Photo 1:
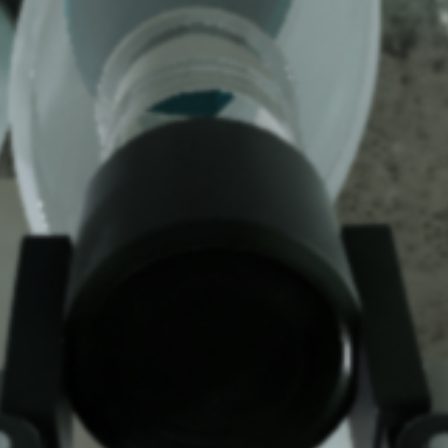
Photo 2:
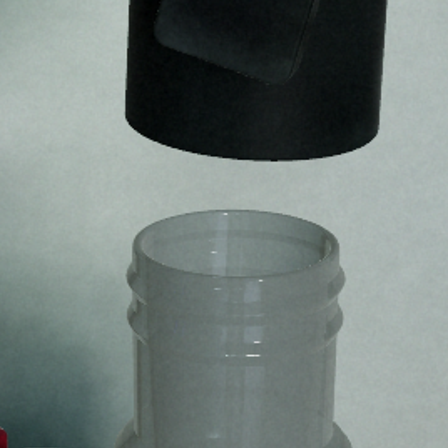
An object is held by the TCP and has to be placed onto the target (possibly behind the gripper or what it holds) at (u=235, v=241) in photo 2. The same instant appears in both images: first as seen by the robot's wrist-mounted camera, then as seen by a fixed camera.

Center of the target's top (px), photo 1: [205, 177]
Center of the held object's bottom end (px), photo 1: [205, 236]
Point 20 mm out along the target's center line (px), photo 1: [209, 219]
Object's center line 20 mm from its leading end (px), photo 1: [209, 294]
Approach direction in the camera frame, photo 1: [-0.05, -0.24, 0.97]
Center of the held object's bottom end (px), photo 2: [251, 122]
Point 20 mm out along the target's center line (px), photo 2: [237, 126]
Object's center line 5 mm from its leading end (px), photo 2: [252, 92]
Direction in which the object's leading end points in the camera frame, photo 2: [-0.03, 0.94, 0.33]
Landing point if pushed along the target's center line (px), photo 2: [249, 244]
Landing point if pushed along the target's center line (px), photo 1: [201, 190]
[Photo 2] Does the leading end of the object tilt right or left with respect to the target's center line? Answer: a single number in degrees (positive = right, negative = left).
-2.4
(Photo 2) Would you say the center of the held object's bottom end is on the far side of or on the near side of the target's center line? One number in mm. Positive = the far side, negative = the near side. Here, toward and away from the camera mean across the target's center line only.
-1.1
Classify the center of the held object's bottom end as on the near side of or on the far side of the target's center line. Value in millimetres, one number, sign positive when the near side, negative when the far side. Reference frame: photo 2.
1.1
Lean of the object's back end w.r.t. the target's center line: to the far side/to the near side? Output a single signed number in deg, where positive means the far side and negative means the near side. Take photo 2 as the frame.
-0.7
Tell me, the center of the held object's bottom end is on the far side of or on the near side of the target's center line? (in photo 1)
Far side
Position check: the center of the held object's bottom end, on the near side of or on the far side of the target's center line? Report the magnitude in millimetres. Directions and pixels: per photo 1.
Far side, 2.4 mm
